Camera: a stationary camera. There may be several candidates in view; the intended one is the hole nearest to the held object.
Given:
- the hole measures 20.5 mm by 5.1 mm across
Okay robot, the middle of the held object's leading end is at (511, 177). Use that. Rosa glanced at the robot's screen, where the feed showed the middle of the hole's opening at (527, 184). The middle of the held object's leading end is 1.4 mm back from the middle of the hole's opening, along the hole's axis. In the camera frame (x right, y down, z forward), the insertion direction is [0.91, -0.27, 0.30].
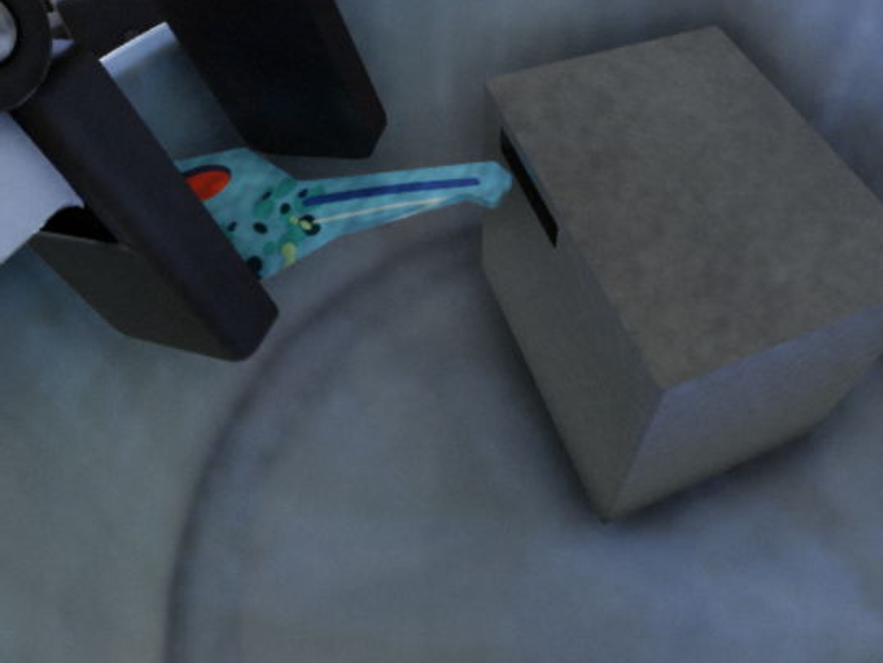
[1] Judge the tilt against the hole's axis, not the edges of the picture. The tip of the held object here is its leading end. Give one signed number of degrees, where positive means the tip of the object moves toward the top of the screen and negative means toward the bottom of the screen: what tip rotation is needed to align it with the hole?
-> 6
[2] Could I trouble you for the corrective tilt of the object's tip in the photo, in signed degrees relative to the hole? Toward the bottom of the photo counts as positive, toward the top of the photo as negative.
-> -6°
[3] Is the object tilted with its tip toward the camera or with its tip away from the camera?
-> It's tilted 3° with its tip toward the camera.
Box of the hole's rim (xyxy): [499, 124, 558, 249]
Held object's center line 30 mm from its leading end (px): (295, 212)
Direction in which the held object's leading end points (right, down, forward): [0.95, -0.17, 0.25]
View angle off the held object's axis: 77°
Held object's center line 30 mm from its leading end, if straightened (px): (300, 236)
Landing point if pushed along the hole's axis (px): (520, 174)
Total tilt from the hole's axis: 7°
